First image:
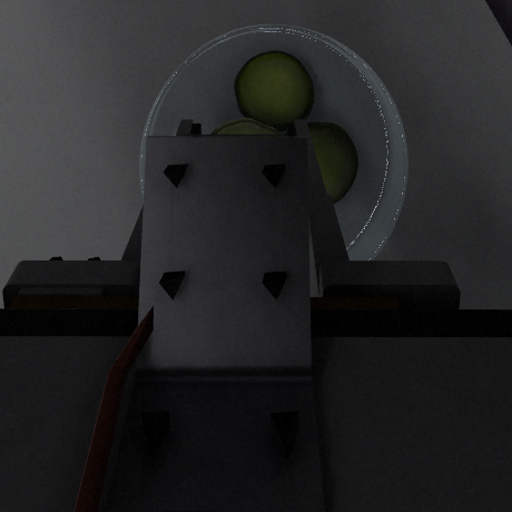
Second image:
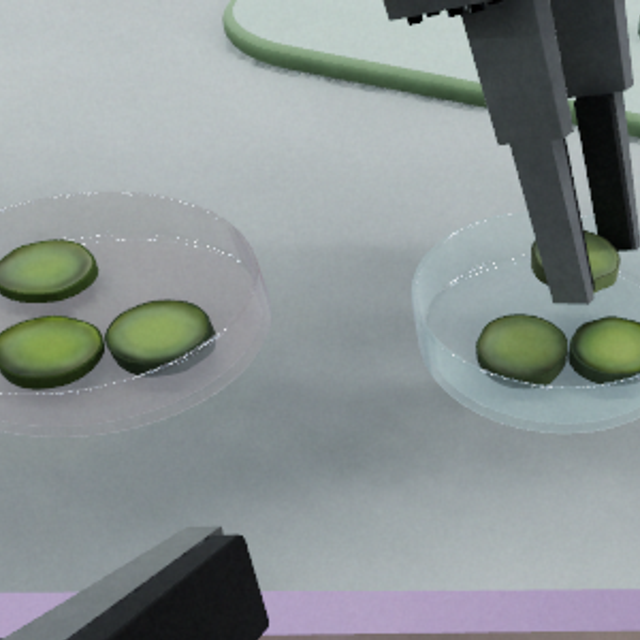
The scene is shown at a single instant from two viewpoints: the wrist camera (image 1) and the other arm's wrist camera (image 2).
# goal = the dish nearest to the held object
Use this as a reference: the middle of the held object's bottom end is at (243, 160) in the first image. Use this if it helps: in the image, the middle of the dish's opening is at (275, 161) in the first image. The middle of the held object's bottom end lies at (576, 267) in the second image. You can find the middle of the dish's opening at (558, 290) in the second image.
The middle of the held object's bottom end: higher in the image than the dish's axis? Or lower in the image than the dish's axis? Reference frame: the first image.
higher
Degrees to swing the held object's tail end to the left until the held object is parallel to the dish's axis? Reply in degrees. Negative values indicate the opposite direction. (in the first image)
-3.6
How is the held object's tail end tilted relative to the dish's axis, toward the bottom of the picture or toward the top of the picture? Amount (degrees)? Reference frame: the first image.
up, 1.1 degrees
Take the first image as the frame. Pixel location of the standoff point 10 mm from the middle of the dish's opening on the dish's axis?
(278, 169)
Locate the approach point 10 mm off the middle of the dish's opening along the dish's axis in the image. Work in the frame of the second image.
(559, 262)
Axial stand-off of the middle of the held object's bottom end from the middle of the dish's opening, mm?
2.3 mm
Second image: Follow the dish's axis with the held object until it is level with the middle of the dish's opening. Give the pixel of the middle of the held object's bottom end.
(576, 274)
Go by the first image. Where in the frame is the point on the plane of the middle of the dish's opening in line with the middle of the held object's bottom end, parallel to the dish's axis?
(243, 159)
